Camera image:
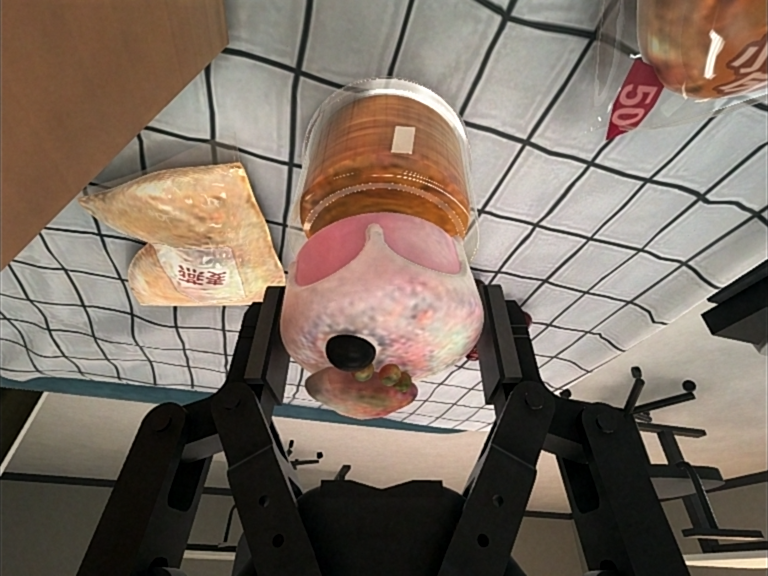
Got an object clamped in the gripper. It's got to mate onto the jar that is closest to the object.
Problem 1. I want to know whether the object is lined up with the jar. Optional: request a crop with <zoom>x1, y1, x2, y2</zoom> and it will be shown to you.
<zoom>170, 30, 580, 440</zoom>
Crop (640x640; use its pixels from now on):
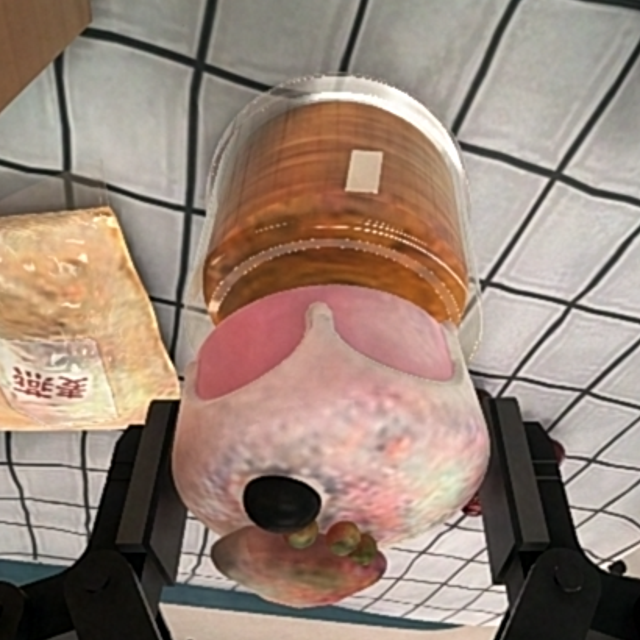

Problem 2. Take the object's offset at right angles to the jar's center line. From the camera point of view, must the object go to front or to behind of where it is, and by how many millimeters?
To behind, 3.9 mm

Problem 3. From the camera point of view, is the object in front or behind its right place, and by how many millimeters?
In front, 3.9 mm

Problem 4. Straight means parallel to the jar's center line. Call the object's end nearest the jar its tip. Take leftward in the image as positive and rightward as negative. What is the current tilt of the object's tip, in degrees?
6°

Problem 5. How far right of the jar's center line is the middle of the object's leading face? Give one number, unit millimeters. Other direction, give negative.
-0.6

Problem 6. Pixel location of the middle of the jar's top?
[333, 343]

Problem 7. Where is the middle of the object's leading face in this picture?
[329, 371]

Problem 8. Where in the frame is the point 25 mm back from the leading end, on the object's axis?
[337, 456]

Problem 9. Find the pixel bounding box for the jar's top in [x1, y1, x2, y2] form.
[183, 218, 483, 427]

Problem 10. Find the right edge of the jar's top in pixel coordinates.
[480, 349]

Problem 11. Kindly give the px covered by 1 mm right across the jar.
3.7

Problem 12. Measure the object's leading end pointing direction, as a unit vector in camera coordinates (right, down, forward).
[-0.07, -0.80, 0.59]

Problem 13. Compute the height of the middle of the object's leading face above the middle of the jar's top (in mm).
13.5

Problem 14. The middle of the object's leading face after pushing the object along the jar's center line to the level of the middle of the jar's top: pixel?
[331, 333]
